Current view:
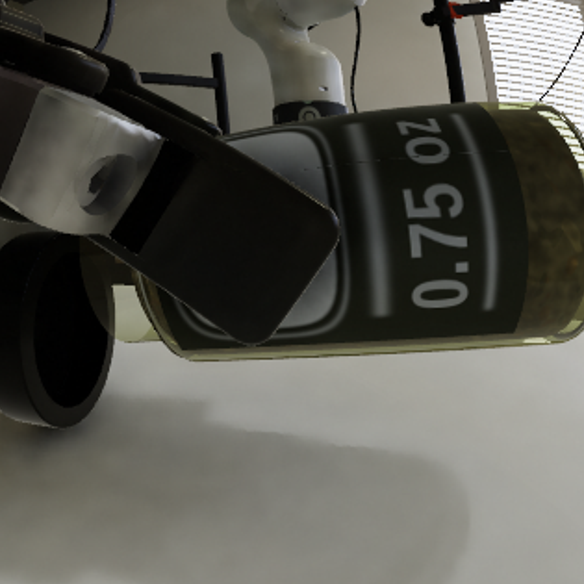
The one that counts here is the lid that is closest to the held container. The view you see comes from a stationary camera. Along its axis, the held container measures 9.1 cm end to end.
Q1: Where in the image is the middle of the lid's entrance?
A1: (77, 329)

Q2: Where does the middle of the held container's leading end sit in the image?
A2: (125, 263)

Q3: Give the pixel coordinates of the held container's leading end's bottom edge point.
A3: (131, 342)

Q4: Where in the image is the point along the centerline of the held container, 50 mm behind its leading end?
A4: (365, 233)

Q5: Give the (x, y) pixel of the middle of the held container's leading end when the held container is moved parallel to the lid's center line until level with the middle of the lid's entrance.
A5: (83, 264)

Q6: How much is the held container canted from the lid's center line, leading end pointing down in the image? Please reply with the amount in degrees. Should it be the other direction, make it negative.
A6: 7

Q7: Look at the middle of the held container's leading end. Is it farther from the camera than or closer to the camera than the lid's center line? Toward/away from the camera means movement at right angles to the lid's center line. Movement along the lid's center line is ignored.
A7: Farther

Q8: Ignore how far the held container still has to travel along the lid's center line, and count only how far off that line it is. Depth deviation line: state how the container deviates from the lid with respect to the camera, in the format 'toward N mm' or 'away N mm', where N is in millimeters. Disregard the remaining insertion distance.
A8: away 2.3 mm

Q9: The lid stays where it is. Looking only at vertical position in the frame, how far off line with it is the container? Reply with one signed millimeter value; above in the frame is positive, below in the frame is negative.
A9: +14.8 mm

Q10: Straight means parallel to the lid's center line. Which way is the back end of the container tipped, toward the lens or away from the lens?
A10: Toward the lens

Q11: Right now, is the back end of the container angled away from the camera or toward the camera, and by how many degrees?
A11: Toward the camera, 8 degrees
